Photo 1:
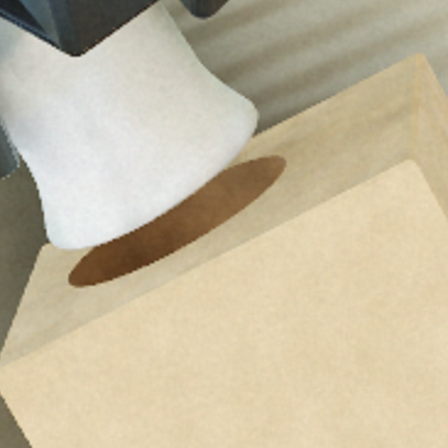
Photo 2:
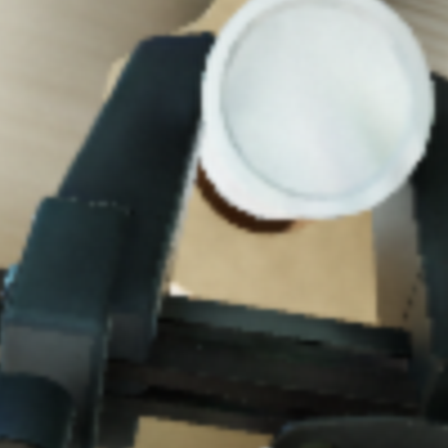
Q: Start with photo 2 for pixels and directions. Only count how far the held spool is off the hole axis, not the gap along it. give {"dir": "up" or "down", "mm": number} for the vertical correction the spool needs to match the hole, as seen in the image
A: {"dir": "down", "mm": 1.8}
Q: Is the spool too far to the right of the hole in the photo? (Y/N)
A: Y
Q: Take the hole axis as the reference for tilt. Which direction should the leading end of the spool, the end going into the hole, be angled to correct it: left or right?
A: left
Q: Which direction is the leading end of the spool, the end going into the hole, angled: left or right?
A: right
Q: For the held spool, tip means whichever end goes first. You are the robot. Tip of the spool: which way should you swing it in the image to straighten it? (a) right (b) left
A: b
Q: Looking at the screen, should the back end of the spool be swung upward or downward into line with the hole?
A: upward
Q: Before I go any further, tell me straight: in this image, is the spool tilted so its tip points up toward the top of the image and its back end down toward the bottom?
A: Yes
